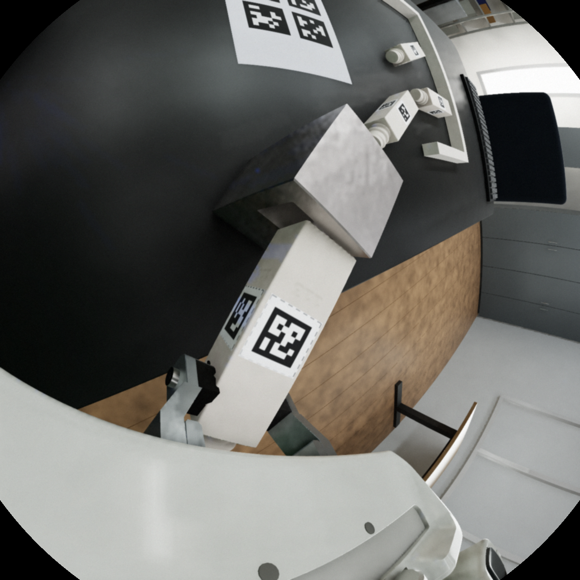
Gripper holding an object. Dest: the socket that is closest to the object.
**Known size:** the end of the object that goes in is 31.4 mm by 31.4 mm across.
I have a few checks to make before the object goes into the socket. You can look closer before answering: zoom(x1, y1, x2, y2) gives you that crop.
zoom(180, 150, 490, 460)
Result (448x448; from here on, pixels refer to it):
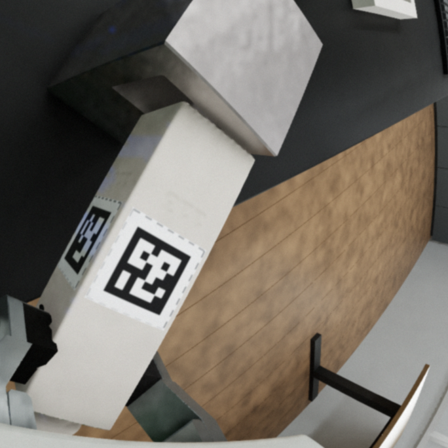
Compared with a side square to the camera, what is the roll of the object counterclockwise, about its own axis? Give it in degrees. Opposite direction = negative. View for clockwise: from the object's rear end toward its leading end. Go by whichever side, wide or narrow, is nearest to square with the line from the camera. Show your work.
Across its leading end, its midline runs from [160, 107] to [228, 159]
Square to the camera, that would run from [155, 112] to [236, 156]
So it's rolled about 25° clockwise
So: -25
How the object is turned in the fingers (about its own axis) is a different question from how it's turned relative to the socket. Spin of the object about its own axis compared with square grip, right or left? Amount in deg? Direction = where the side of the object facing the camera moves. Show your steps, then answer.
Across its leading end, its midline runs from [160, 107] to [228, 159]
Square in the fingers, that would run from [164, 106] to [223, 159]
So it's rolled about 10° left
So: 10 deg left
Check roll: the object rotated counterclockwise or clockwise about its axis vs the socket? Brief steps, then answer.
Across its leading end, its midline runs from [160, 107] to [228, 159]
Matched to the socket, that would run from [164, 106] to [223, 159]
So it's rolled about 9° counterclockwise
So: Counterclockwise
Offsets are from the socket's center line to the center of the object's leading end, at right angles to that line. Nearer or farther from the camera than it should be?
farther
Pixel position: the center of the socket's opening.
[169, 111]
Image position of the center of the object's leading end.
[196, 134]
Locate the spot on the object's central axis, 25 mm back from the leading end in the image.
[161, 198]
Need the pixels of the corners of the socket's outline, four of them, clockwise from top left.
[111, 87], [162, 74], [232, 140], [173, 137]
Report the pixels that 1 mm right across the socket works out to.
3.0
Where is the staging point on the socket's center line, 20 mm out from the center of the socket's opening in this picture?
[140, 162]
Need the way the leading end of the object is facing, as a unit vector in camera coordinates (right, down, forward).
[0.47, -0.87, 0.14]
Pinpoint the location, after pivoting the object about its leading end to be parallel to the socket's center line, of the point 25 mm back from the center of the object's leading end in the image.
[161, 198]
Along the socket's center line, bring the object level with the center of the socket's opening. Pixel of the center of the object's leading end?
[198, 130]
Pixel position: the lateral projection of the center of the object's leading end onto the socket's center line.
[166, 115]
